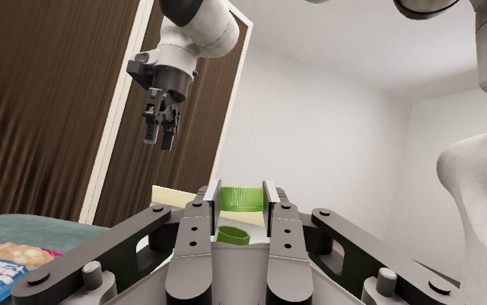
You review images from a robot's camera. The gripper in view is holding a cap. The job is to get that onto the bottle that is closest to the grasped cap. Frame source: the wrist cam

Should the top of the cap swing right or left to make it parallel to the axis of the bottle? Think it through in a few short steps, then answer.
Lower end at [241, 210]
10 mm back along its center line: [241, 195]
If it were straight, that would be at [245, 195]
The difference has a component of 3.3 px left
At about 1.45 px/mm, that's 3.3 / 1.45 = 2.3 mm
Its top leans asin(2.3 / 10) = 13° that way, so its lower end points right
So: right

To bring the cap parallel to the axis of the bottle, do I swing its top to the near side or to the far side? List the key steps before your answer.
If it were straight, the cap would be seen about 78° from end-on
It's seen about 86° from end-on
Its top leans 86 - 78 = 8° to the far side, so its lower end points to the near side
So: near side
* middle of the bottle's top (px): [233, 231]
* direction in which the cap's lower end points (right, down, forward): [-0.02, 0.98, -0.18]
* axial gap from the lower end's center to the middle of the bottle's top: 16.7 mm
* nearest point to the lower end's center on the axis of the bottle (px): [239, 208]
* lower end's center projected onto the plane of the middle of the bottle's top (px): [235, 234]
